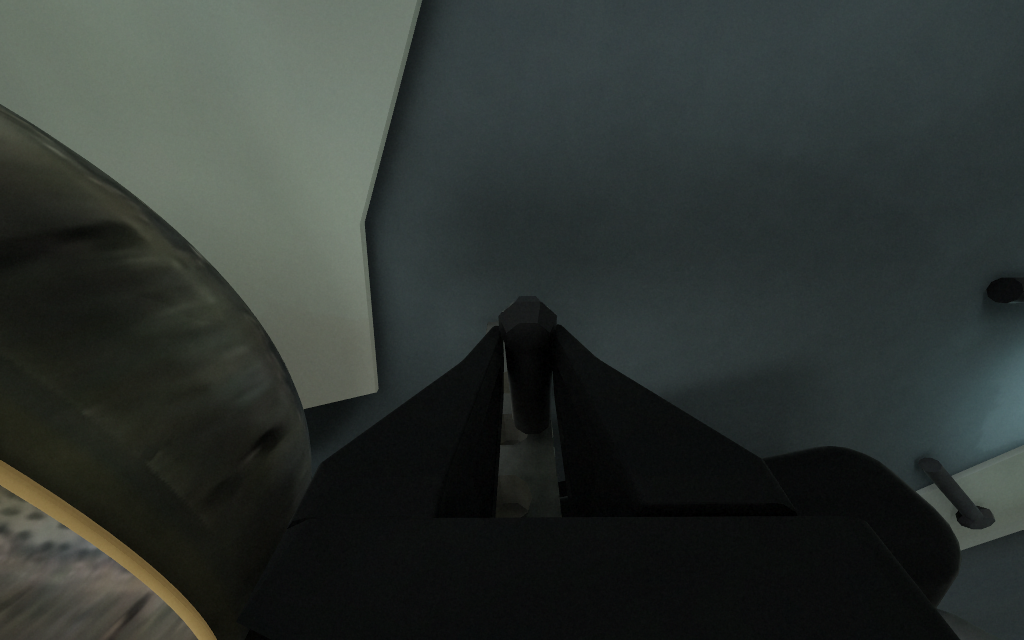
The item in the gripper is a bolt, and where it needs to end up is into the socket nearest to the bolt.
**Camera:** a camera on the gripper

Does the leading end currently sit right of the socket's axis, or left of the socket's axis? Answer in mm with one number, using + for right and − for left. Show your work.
Leading end at (531, 417), socket at (509, 428)
Gap along the axis ≈ 5.9 mm
Pushed straight in, it lands at (532, 428)
Its miss has a component of 23.2 px right
Scale that way ≈ 2.37 px/mm
Offset = 23.2 / 2.37 = 9.8 mm
Final answer: +9.8

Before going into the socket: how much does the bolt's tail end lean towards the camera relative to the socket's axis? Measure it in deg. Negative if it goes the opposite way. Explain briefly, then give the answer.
Leading end at (531, 417)
50 mm back along its center line: (528, 322)
If it were straight, that would be at (525, 310)
The difference has a component of 10.9 px closer to the camera
At about 1.46 px/mm, that's 10.9 / 1.46 = 7.5 mm
Its tail end leans asin(7.5 / 50) = 9° that way, so its leading end points farther from the camera
Final answer: +9
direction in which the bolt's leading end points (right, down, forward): [0.06, 0.79, 0.61]
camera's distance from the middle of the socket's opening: 14.6 cm
